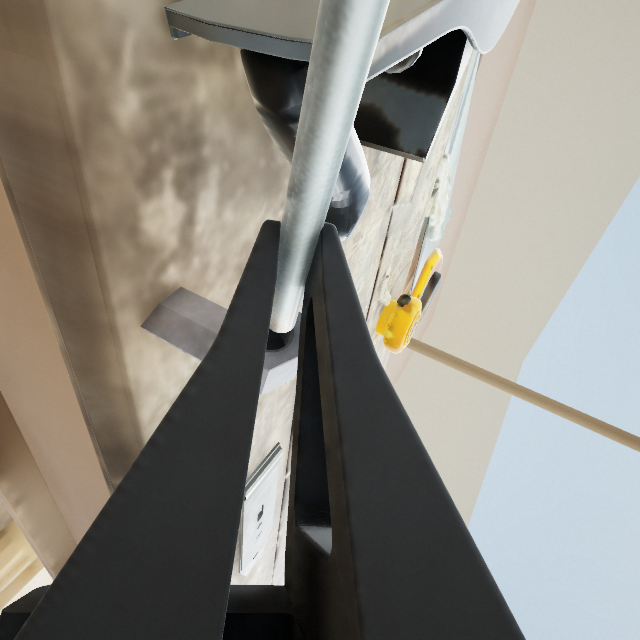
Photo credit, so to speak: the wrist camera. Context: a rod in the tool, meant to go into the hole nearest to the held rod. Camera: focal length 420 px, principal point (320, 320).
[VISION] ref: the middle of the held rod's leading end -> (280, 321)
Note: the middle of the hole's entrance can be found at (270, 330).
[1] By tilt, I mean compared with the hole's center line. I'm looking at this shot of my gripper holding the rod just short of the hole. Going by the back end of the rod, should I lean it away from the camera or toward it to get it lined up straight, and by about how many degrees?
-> Toward the camera, 3.2°

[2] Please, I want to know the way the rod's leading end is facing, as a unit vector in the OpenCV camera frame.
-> [-0.20, 0.52, 0.83]

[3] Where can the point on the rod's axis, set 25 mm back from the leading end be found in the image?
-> (293, 264)

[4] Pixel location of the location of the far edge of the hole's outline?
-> (275, 313)

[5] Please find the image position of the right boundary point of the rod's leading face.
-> (294, 325)

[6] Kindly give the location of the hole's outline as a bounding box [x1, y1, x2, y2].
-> [249, 312, 291, 350]

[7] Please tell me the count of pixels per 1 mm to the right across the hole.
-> 3.3

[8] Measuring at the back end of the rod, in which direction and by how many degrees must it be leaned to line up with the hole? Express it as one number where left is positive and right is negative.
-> -2.0°

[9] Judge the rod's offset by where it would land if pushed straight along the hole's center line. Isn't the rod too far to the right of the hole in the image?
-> Yes

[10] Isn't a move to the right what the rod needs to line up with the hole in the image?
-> No

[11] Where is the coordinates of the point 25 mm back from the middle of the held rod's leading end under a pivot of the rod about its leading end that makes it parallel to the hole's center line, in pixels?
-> (296, 270)

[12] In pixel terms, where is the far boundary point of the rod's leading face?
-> (283, 309)

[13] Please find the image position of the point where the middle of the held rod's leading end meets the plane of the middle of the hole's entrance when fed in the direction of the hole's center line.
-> (275, 337)

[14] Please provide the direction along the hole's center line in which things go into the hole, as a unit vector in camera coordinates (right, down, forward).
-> [-0.23, 0.47, 0.86]

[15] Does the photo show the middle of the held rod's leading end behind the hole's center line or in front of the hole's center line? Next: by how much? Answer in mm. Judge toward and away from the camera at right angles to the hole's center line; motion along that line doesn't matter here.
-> 2 mm in front
